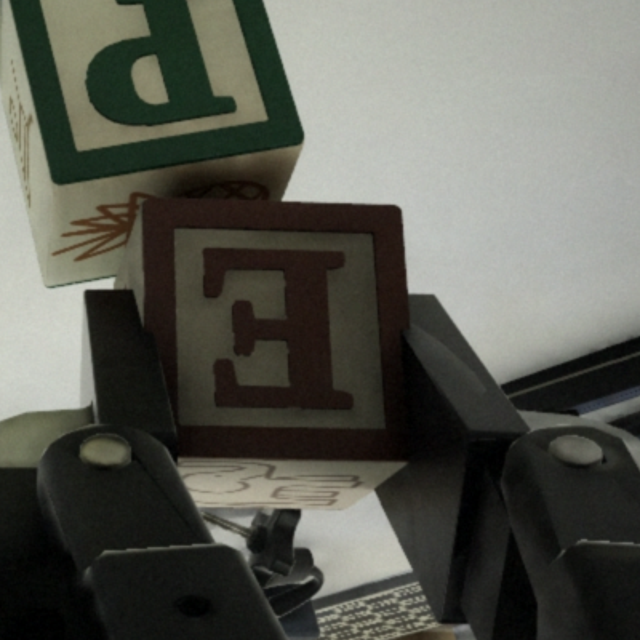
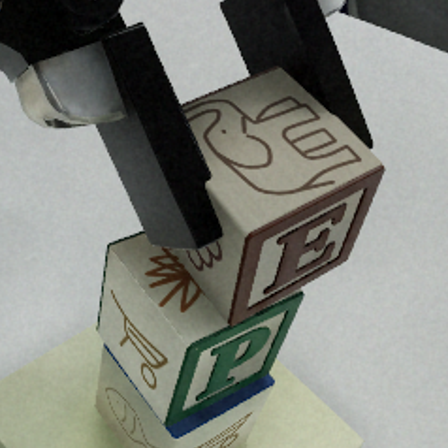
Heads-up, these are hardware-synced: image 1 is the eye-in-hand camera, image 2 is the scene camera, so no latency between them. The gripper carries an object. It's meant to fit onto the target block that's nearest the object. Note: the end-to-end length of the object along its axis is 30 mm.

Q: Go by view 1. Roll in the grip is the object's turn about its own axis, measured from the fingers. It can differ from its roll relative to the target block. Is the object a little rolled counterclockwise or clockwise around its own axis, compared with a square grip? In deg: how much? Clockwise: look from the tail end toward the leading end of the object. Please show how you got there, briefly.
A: Across its leading end, its midline runs from [126, 242] to [366, 249]
Square in the fingers, that would run from [125, 244] to [367, 247]
So it's rolled about 2° clockwise
Final answer: Clockwise, 2°
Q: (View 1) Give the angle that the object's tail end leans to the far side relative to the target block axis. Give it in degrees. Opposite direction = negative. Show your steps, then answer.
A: If it were straight, the object would be seen about 68° from end-on
It's seen about 70° from end-on
Its tail end leans 70 - 68 = 2° to the far side, so its leading end points to the near side
Final answer: 2
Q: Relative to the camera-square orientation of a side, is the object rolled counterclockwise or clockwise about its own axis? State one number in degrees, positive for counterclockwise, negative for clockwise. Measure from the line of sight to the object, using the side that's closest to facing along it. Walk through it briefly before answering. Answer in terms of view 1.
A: Across its leading end, its midline runs from [126, 242] to [366, 249]
Square to the camera, that would run from [125, 251] to [371, 240]
So it's rolled about 12° clockwise
Final answer: -12
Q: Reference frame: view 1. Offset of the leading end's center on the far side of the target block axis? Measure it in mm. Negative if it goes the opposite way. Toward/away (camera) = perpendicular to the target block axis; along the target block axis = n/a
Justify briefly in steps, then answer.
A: View 1: leading end at [247, 245], target block at [167, 220]
View 2: leading end at [248, 239], target block at [207, 267]
Let g be the gap along the axis, d the offset away from view 1's camera, and s the offset to the right in view 1
s ≈ 8.5 mm
In view 1 it looks 5.4 mm out along the axis: 0.91 g + 0.41 d - 0.01 s = 5.4
In view 2 it looks 6.5 mm across the axis (right is positive): 0.88 d + 0.47 s = 6.5
Solving: g = 4.7 mm, d = 2.8 mm
Final answer: 2.8
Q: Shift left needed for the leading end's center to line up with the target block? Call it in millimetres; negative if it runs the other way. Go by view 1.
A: 8.5
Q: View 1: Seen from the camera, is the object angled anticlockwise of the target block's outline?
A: No
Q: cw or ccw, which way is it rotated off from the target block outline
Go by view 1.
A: cw
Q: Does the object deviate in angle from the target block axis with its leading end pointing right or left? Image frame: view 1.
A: Right
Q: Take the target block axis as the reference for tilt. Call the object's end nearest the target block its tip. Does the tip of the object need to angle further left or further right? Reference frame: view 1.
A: Further left
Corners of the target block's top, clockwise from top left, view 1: [51, 183], [309, 140], [264, 252], [43, 291]
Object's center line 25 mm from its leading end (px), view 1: [255, 448]
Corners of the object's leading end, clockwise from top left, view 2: [147, 218], [263, 163], [348, 260], [229, 328]
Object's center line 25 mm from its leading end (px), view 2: [264, 157]
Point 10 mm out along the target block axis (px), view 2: [216, 232]
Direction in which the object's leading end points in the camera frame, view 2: [0.01, 0.54, 0.84]
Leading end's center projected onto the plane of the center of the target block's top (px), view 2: [242, 255]
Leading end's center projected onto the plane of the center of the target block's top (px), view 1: [237, 211]
